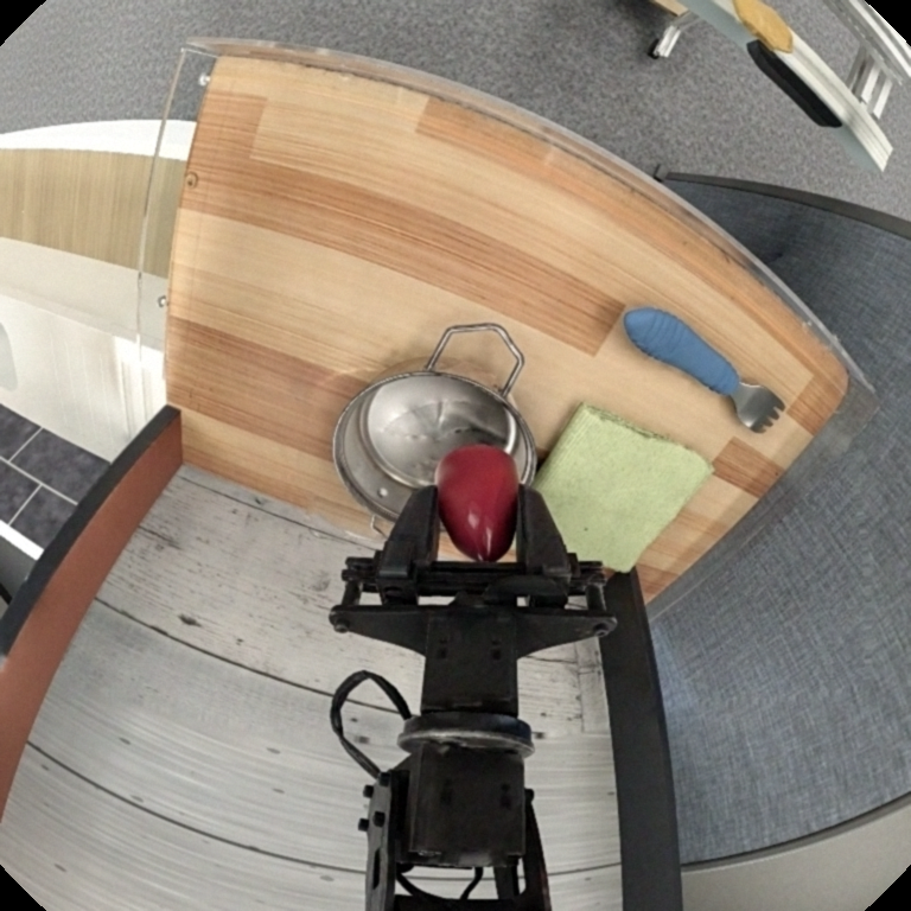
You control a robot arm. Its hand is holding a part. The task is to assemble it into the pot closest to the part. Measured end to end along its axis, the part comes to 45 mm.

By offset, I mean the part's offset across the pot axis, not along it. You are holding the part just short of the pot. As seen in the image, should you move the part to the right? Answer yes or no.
No
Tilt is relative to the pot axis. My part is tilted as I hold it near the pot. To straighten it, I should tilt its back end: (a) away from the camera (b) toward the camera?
b
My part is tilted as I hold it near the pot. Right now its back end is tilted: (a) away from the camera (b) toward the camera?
a
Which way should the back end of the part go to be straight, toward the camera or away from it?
Toward the camera, by 4°.
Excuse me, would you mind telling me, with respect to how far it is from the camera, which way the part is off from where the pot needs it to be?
Too far from the camera
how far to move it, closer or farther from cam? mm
closer, 3.7 mm
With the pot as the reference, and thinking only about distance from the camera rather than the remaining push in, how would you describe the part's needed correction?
Closer to the camera
